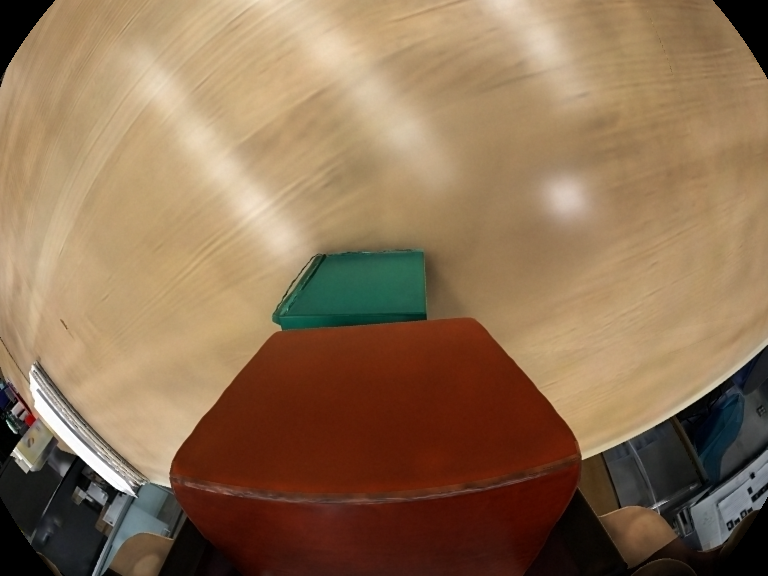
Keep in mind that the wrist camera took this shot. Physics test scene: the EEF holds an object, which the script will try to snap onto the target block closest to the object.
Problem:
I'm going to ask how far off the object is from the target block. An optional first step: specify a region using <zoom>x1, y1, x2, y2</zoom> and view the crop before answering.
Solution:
<zoom>140, 186, 530, 576</zoom>
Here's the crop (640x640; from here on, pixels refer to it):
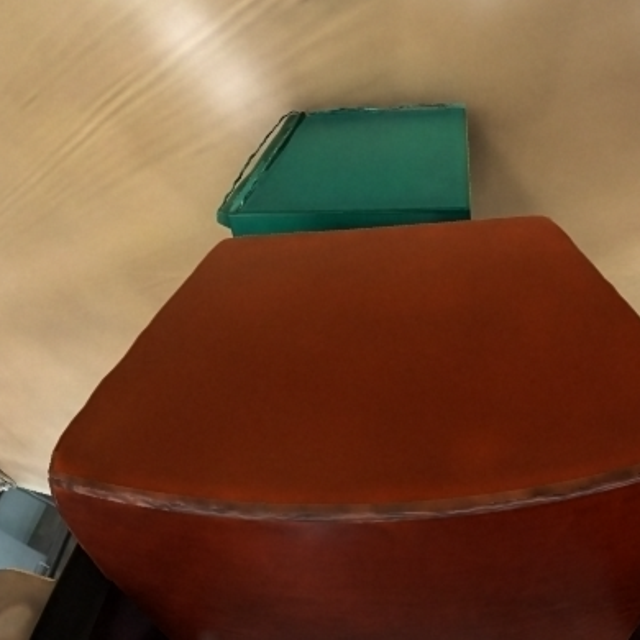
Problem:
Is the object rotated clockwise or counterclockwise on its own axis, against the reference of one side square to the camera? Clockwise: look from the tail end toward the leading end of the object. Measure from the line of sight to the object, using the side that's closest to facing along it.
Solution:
counterclockwise
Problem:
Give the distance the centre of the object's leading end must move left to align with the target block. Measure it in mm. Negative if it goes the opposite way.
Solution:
+9
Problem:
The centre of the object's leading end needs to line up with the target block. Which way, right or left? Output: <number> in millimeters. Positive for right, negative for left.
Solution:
-9
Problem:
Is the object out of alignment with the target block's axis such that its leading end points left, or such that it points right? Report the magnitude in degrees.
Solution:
left, 4°
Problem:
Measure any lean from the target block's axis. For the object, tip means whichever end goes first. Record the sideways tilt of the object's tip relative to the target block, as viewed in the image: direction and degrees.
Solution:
Left, 4°
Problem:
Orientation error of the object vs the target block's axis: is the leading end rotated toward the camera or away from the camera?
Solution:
away
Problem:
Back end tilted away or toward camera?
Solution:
toward
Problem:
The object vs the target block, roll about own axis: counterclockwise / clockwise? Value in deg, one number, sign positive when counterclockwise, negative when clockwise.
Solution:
-1
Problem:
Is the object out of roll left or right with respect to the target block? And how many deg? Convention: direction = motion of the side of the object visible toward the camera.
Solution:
right, 1°
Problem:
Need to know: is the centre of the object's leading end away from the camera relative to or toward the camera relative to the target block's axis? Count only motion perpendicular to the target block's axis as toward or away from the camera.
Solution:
toward
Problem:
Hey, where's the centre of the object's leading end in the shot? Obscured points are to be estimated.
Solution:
(394, 362)
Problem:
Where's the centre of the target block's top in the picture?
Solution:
(353, 306)
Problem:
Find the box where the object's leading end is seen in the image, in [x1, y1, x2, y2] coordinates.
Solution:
[219, 210, 547, 462]
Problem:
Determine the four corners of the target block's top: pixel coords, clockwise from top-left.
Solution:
(216, 211), (472, 207), (472, 377), (273, 370)
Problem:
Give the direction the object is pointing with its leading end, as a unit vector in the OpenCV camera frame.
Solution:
[-0.02, -0.24, 0.97]
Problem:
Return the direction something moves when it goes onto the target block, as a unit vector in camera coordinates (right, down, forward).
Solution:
[0.09, -0.47, 0.88]
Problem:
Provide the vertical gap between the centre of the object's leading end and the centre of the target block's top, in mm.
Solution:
15 mm
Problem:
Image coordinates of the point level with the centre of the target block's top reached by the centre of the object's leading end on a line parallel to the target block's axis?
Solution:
(402, 302)
